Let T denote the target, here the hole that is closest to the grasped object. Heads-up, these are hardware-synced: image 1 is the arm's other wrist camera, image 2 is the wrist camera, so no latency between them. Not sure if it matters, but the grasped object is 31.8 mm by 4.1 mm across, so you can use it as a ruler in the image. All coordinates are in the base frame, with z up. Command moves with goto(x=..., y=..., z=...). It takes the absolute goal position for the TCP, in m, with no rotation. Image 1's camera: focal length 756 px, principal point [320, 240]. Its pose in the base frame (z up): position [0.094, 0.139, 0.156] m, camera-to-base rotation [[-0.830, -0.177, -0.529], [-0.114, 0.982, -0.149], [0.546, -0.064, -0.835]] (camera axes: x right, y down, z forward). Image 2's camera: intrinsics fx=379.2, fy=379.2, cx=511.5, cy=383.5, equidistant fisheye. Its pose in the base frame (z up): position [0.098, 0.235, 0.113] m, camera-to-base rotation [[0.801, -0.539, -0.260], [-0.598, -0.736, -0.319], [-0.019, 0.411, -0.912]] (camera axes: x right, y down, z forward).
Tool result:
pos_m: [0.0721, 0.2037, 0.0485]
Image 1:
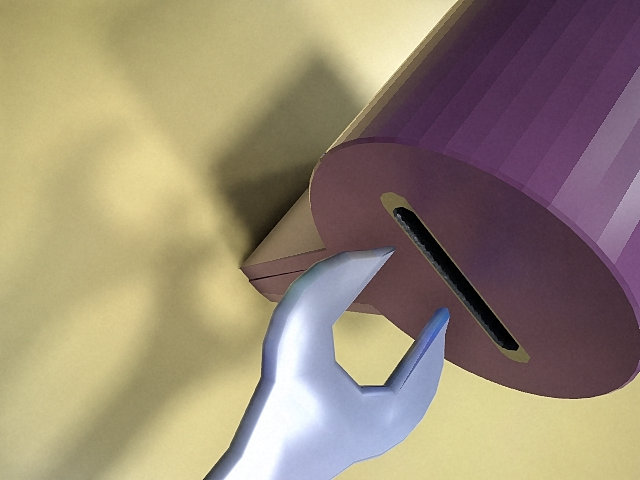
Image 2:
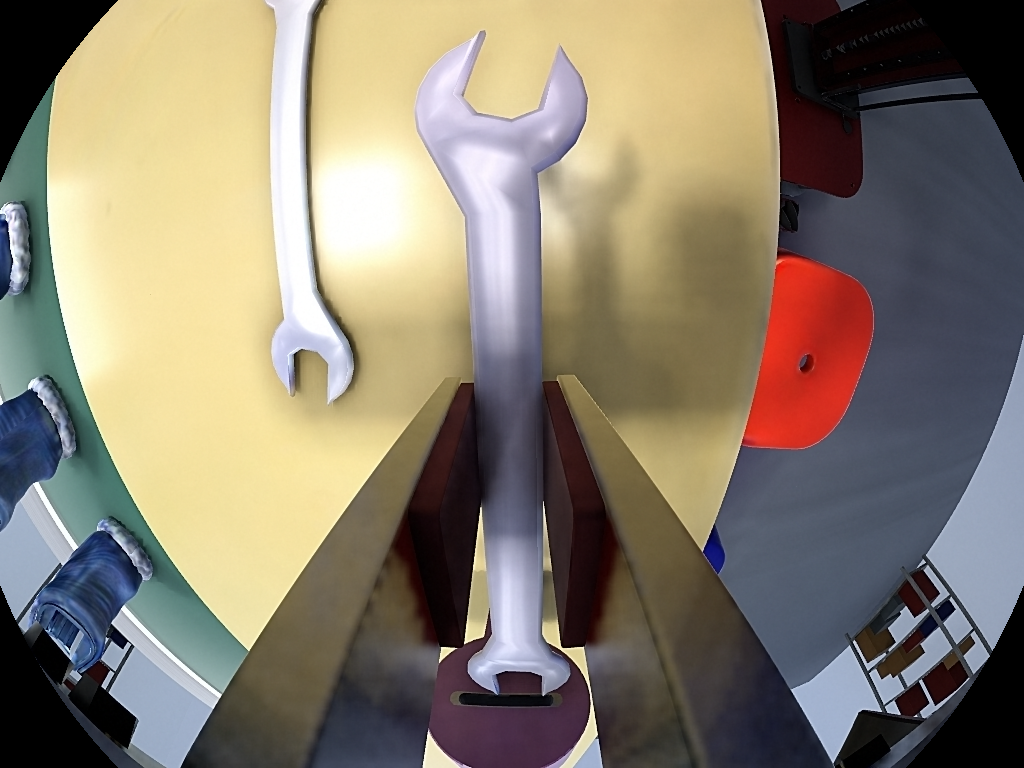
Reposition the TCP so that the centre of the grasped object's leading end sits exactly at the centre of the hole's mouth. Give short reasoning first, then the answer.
Now at [0.0721, 0.2037, 0.0485]
Move by [-0.0059, -0.0001, 0.0020]
x: 0.0721 - 0.0059 = 0.0662
y: 0.2037 - 0.0001 = 0.2036
z: 0.0485 + 0.0020 = 0.0505
Answer: goto(x=0.0662, y=0.2036, z=0.0505)
